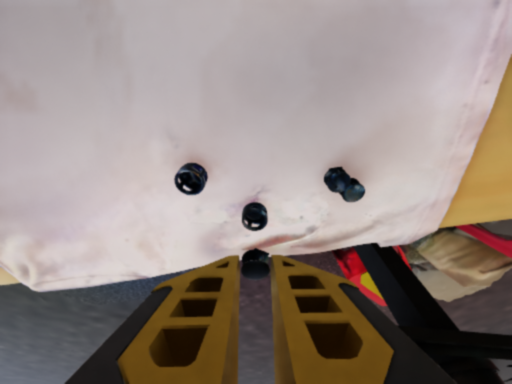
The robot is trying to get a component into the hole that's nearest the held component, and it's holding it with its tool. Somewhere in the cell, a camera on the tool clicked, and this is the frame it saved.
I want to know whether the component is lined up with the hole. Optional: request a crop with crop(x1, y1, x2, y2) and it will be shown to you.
crop(210, 190, 310, 290)
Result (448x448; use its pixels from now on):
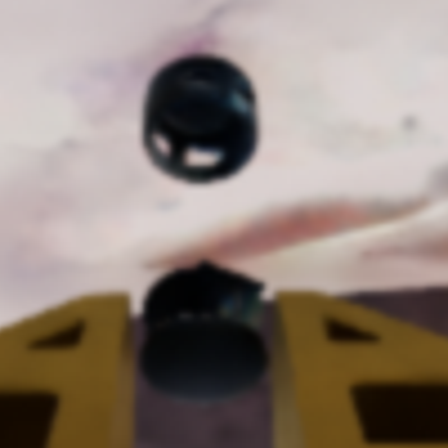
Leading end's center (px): x=203, y=305
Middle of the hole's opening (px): x=200, y=142
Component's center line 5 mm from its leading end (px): x=203, y=345
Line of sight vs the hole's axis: 40 deg
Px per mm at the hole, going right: 7.2
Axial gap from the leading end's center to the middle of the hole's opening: 0.0291 m
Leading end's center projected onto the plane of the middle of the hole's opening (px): x=201, y=132

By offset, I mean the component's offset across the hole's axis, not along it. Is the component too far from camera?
No

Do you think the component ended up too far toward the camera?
Yes

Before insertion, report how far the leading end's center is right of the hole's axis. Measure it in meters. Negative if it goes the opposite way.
0.0002

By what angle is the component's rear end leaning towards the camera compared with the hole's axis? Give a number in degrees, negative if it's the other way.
-1
